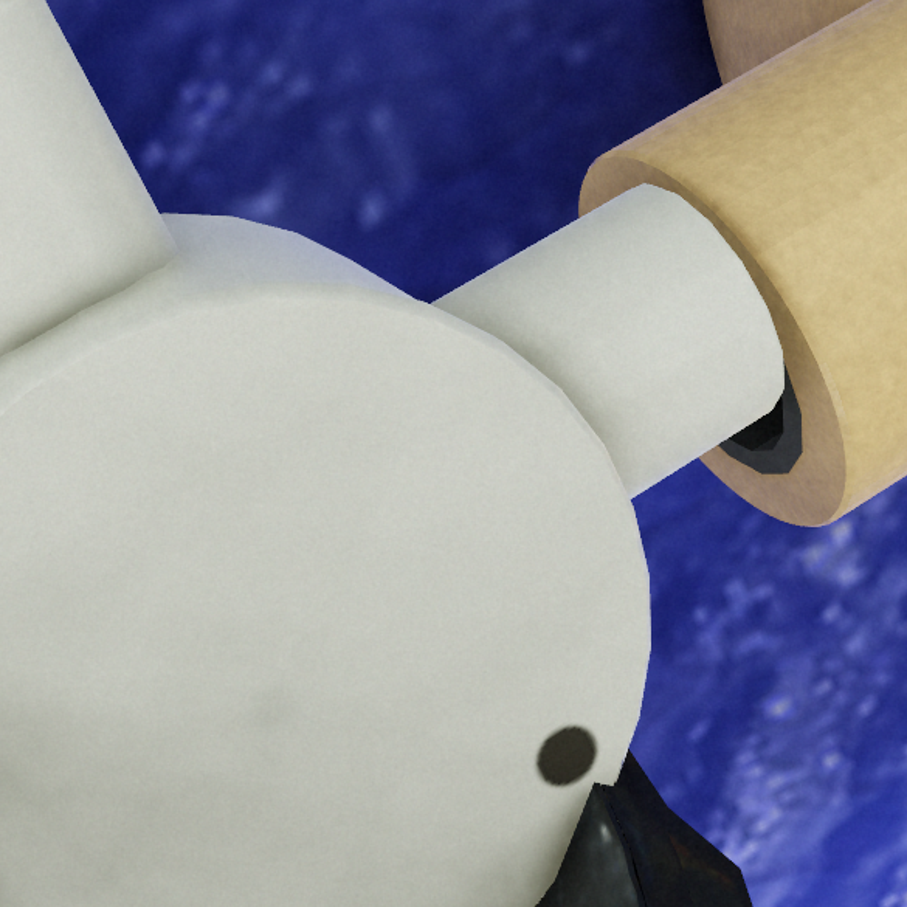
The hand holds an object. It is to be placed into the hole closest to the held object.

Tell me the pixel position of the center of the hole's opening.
(702, 344)

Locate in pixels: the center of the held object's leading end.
(703, 296)

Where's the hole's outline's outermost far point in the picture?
(662, 366)

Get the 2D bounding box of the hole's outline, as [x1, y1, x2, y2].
[626, 233, 783, 451]

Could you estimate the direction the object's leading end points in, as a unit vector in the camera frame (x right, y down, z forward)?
[0.85, -0.50, 0.14]

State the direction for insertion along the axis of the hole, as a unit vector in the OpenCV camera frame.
[0.85, -0.49, 0.17]

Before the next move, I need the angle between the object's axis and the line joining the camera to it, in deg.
68.7

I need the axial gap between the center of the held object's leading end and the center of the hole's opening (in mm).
3.1

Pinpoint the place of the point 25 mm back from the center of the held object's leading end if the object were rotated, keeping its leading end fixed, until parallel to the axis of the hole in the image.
(482, 428)

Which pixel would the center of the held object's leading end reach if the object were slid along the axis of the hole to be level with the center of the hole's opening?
(730, 280)

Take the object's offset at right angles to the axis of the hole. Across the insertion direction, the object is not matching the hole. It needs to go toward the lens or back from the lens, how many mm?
Back from the lens, 14.2 mm.

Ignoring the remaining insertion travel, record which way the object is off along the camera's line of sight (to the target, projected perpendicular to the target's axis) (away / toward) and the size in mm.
Toward, 14.2 mm

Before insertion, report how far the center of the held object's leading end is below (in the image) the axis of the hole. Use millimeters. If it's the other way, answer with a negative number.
-4.0

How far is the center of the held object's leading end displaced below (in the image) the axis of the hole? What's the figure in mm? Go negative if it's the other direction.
-4.0

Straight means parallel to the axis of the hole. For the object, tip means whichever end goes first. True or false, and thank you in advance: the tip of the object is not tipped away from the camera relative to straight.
True

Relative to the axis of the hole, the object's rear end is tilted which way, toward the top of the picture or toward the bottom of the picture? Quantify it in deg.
0.1° down
